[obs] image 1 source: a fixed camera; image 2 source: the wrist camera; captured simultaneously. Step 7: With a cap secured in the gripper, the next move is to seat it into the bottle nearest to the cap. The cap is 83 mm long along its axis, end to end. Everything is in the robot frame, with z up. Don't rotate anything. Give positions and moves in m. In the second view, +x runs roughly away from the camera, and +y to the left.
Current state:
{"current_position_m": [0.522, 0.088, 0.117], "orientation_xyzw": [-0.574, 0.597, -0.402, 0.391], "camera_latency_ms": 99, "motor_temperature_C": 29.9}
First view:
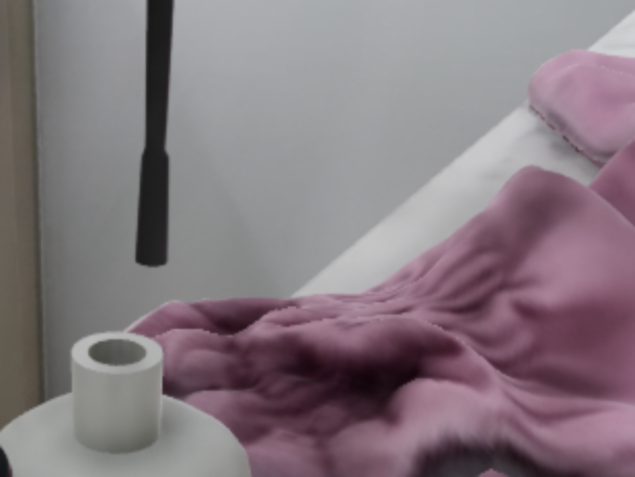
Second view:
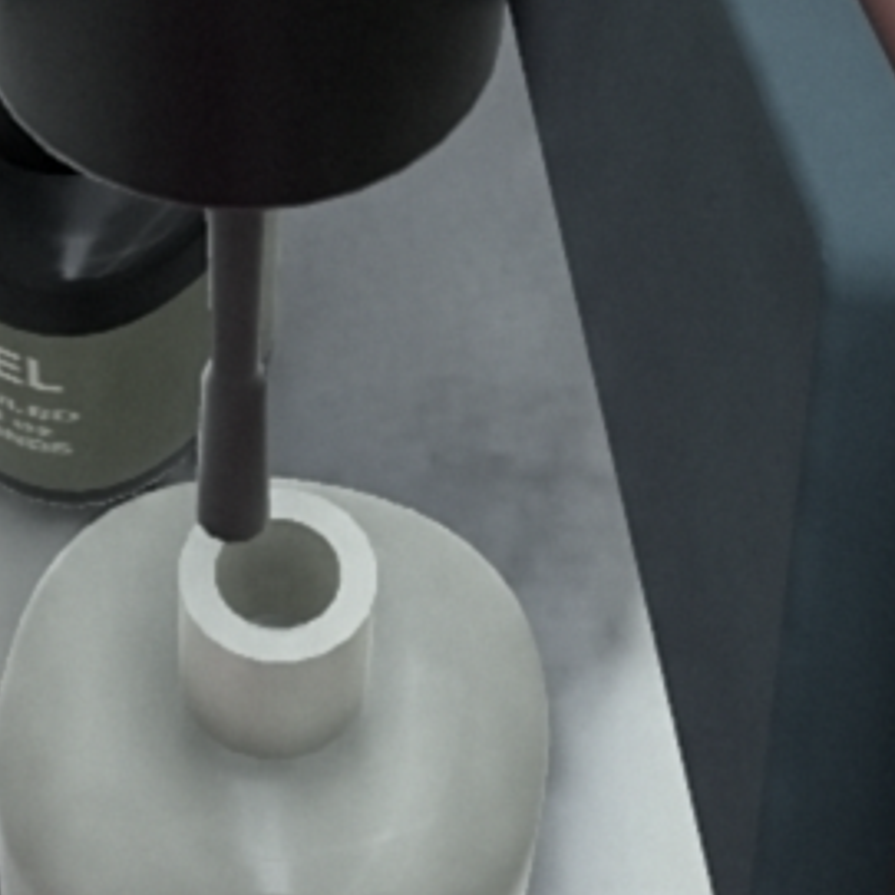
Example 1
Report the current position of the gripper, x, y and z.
[0.522, 0.088, 0.117]
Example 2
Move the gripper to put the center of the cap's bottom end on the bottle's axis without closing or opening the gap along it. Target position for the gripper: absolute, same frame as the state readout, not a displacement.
[0.525, 0.085, 0.117]
